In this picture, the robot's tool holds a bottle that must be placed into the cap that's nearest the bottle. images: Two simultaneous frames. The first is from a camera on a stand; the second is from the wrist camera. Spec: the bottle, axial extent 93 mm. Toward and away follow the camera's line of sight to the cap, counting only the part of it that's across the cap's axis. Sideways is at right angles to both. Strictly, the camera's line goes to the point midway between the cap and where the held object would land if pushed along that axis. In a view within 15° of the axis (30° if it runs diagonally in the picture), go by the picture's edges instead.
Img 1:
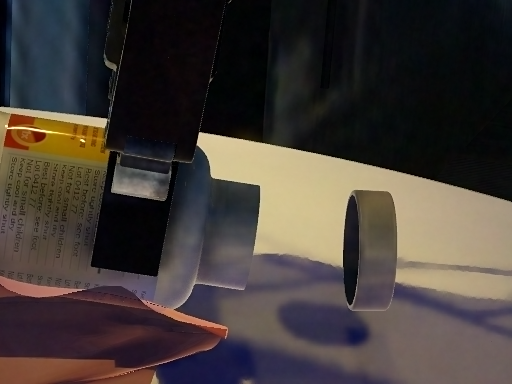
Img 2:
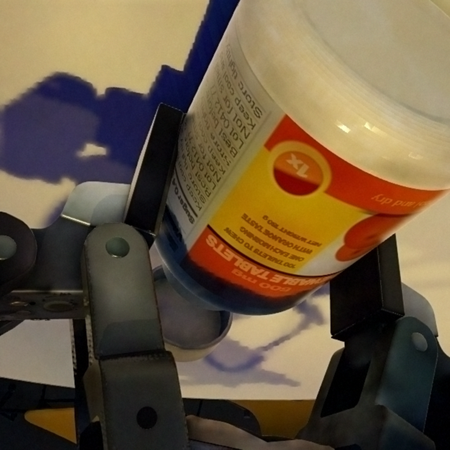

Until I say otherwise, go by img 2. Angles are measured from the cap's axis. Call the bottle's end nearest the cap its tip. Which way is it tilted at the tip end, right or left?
left
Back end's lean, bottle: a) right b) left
a
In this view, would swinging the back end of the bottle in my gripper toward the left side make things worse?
No
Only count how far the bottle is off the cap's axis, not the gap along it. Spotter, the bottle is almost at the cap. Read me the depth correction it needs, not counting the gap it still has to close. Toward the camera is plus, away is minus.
-4.5 mm
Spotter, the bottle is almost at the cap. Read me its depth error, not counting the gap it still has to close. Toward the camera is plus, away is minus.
+4.5 mm
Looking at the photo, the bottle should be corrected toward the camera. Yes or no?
No
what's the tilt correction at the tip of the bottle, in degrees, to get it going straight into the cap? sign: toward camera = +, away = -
+6°
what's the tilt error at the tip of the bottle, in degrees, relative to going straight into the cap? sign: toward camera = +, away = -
-6°
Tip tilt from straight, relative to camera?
6° away from the camera.
